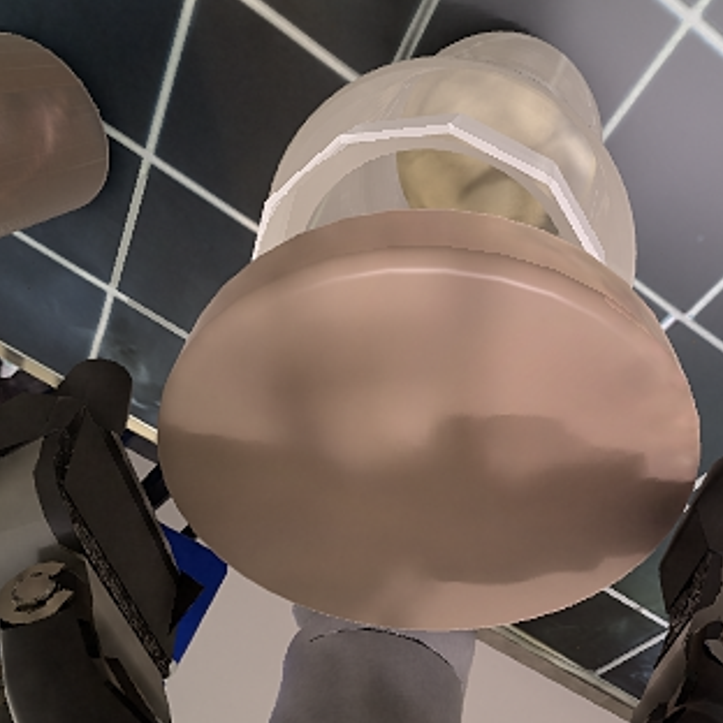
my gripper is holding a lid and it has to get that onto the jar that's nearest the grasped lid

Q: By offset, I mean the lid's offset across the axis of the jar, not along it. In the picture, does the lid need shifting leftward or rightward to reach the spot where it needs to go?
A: It needs shifting leftward.
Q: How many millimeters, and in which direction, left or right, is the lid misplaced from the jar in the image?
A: 10.4 mm, right
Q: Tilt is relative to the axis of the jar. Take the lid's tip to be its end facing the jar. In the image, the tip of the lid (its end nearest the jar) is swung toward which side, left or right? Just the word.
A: left
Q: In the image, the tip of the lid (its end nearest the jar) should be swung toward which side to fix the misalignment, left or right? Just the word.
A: right
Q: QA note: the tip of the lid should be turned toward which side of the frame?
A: Right
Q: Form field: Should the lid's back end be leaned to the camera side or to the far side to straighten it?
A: The back end should be leaned 4.0° to the camera side.
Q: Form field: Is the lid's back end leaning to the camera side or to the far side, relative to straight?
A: The back end leans 4.0° to the far side.
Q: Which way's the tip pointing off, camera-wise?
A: Toward the camera.
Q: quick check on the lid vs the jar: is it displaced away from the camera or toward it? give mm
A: away from the camera, 20.7 mm
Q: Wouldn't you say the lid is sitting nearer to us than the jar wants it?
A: No
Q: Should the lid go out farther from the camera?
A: No
